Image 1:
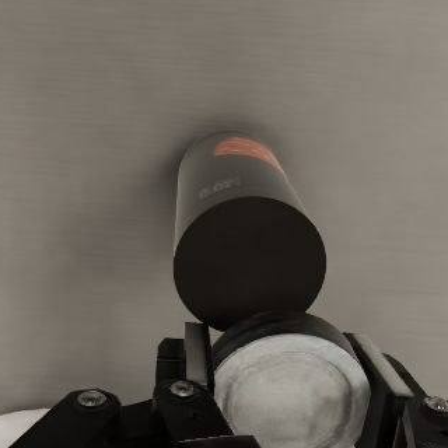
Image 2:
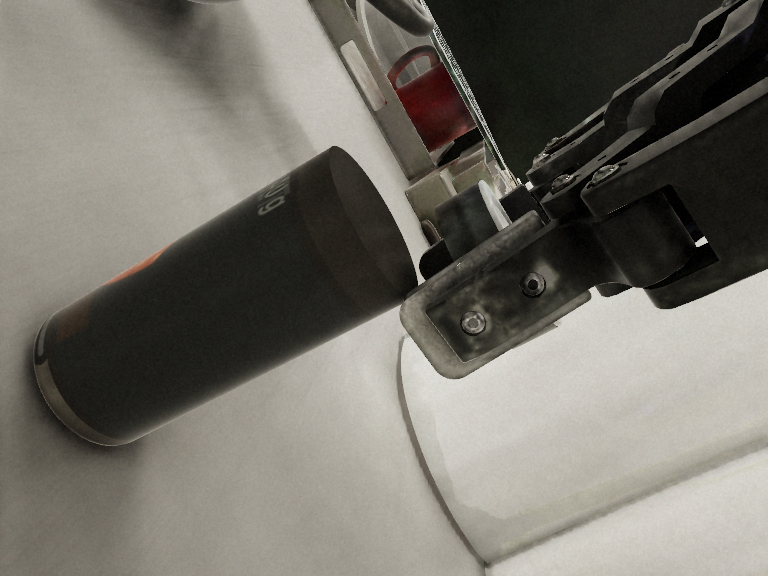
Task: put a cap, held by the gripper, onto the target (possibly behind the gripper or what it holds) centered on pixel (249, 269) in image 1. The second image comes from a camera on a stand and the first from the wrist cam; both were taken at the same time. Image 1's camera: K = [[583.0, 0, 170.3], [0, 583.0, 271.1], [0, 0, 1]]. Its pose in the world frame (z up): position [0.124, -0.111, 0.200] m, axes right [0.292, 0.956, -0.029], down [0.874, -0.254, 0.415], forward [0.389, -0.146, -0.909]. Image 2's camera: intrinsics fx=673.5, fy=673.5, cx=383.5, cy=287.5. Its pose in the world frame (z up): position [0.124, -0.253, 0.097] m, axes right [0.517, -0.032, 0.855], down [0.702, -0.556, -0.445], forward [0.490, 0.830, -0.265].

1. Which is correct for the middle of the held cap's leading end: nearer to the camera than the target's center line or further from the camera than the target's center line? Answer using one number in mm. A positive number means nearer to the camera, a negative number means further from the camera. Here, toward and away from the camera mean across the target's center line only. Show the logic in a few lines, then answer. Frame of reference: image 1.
Image 1: leading end at (279, 379), target at (249, 269)
Image 2: leading end at (476, 276), target at (376, 221)
Let g be the gap along the axis, d the offset away from image 1's camera, and s the offset to the right in image 1
s ≈ 1.1 mm
In image 1 it looks 29.5 mm out along the axis: 0.42 g + 0.91 d - 0.01 s = 29.5
In image 2 it looks 15.3 mm out along the axis: 0.97 g + 0.09 d + 0.21 s = 15.3
Solving: g = 13.1 mm, d = 26.4 mm
=> -26.4

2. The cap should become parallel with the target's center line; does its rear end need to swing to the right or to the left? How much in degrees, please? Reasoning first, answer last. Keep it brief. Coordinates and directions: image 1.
Leading end at (279, 379)
10 mm back along its center line: (285, 402)
If it were straight, that would be at (284, 403)
The difference has a component of 0.5 px to the right
At about 4.14 px/mm, that's 0.5 / 4.14 = 0.1 mm
Its rear end leans asin(0.1 / 10) = 1° that way, so its leading end points to the left
=> Left, 1°

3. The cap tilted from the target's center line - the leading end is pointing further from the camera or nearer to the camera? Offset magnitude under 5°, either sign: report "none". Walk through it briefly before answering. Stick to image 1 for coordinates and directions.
If it were straight, the cap would be seen about 36° from end-on
It's seen about 35° from end-on
Its rear end leans 36 - 35 = 1° nearer to the camera, so its leading end points further from the camera
=> none
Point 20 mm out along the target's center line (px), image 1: (257, 305)
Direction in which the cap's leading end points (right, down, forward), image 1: [0.02, -0.39, 0.92]
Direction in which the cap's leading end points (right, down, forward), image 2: [-0.84, 0.47, 0.27]
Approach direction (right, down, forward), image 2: [-0.86, 0.45, 0.27]
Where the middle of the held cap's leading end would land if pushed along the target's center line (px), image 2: (430, 299)
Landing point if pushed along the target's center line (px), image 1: (272, 352)
